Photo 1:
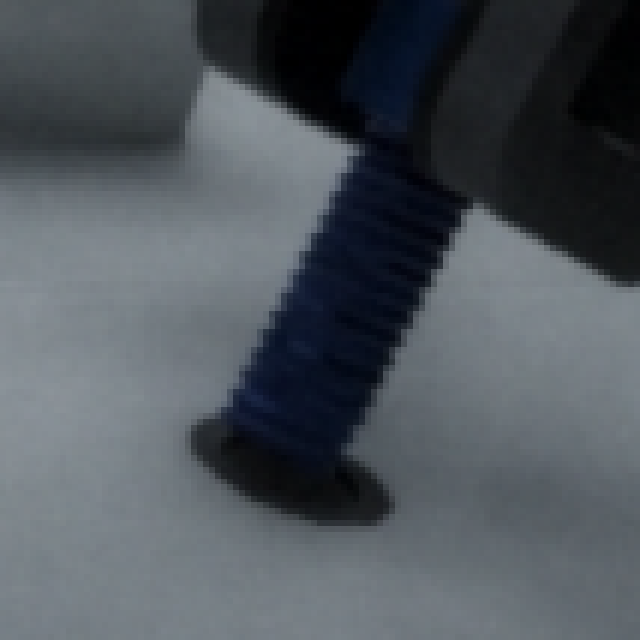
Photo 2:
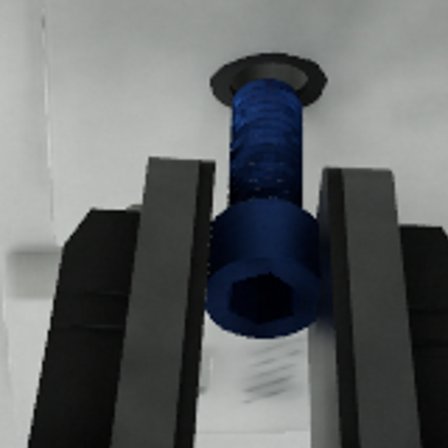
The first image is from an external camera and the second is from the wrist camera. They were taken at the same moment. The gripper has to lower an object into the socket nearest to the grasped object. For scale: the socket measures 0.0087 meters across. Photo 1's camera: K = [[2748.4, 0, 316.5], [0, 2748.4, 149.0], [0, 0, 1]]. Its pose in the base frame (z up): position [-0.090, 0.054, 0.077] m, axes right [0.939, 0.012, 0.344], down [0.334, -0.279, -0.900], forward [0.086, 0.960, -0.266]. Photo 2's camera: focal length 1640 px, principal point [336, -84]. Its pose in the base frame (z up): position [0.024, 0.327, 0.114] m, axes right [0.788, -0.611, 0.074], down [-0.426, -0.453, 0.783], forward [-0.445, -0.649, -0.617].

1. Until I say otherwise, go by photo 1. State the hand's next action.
Swing the object's tail end 5° left and 15° closer to the camera, pivoting on its leading end. Shift the object 1.2 mm right and 1.4 mm farther from the camera. Then slide it straight in.
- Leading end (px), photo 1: [276, 447]
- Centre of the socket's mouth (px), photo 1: [291, 468]
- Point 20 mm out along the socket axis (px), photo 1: [410, 164]
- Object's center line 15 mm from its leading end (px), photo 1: [392, 218]
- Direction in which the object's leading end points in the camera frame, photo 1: [-0.45, 0.89, 0.02]
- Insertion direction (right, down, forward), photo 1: [-0.34, 0.90, 0.27]
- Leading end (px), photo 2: [267, 105]
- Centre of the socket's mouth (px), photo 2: [269, 84]
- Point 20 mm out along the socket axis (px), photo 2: [278, 248]
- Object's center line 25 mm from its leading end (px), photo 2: [264, 277]
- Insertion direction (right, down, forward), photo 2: [-0.07, -0.78, 0.62]
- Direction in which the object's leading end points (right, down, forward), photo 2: [-0.02, -0.59, 0.80]
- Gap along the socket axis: 1.5 mm
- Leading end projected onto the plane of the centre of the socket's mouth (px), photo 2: [266, 93]
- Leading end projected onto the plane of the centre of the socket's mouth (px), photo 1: [268, 469]
